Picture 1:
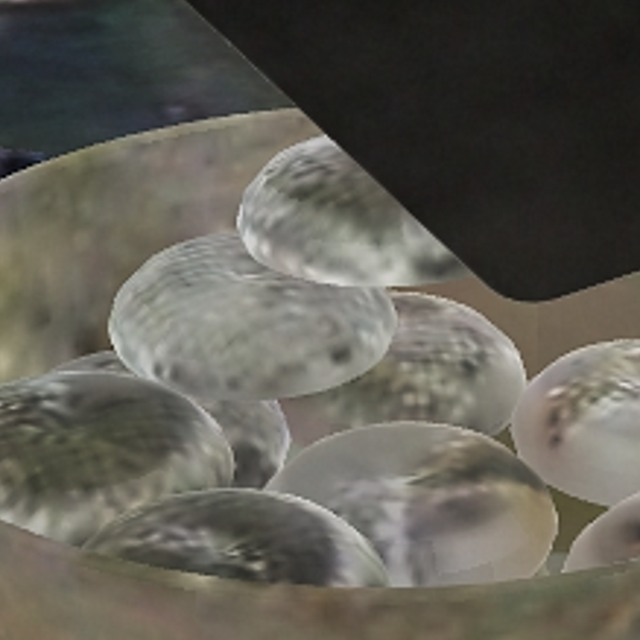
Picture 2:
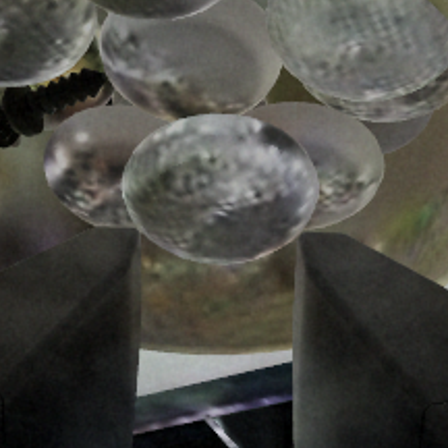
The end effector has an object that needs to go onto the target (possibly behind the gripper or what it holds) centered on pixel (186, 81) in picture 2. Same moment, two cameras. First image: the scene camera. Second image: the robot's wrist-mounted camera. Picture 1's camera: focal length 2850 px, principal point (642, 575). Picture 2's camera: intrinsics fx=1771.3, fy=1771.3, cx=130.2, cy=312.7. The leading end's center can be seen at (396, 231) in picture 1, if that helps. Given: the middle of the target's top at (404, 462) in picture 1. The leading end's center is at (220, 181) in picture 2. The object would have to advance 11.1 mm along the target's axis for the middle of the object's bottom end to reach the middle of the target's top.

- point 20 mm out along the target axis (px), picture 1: (394, 94)
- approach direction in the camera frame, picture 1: [-0.02, 0.85, 0.52]
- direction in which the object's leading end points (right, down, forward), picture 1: [0.01, 0.89, 0.46]
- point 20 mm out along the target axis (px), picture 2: (159, 265)
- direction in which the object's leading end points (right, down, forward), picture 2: [0.06, -0.78, 0.63]
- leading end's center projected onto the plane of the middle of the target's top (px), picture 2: (232, 82)
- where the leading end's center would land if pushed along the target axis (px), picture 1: (401, 426)

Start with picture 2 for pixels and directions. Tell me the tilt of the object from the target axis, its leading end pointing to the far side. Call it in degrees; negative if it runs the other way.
+2

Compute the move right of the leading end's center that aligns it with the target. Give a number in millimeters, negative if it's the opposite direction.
-3.9

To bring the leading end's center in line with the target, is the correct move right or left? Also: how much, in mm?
3.9 mm left

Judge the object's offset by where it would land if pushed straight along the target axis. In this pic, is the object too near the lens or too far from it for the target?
Too near

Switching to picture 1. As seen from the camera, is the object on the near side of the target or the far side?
far

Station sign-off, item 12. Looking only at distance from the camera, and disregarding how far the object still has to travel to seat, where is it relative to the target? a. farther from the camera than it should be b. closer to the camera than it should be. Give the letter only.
a
